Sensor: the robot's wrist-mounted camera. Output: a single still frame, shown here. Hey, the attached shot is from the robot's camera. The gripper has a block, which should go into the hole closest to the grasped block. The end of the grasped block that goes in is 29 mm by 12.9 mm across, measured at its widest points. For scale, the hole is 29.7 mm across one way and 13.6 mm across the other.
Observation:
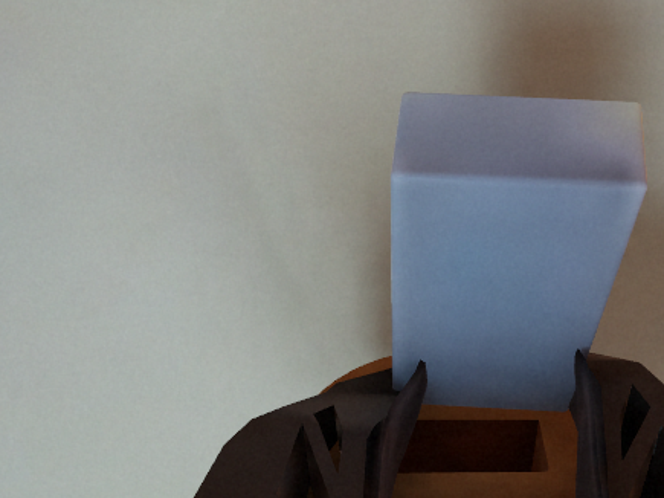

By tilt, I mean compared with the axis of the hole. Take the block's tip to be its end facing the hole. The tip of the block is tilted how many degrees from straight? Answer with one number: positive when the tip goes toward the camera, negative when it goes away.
-23.4°
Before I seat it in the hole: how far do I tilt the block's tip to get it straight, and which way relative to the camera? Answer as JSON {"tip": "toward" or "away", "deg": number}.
{"tip": "toward", "deg": 23.4}
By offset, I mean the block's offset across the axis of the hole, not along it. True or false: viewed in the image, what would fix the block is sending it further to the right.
False
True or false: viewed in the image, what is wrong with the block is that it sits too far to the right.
True
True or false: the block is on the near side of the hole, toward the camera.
False
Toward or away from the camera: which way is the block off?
Away from the camera
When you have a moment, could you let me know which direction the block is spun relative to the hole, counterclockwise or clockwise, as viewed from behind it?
Clockwise
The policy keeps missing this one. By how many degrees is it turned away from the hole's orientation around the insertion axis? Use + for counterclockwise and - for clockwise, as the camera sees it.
-5.7°
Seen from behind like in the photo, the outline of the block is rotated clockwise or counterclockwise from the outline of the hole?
clockwise
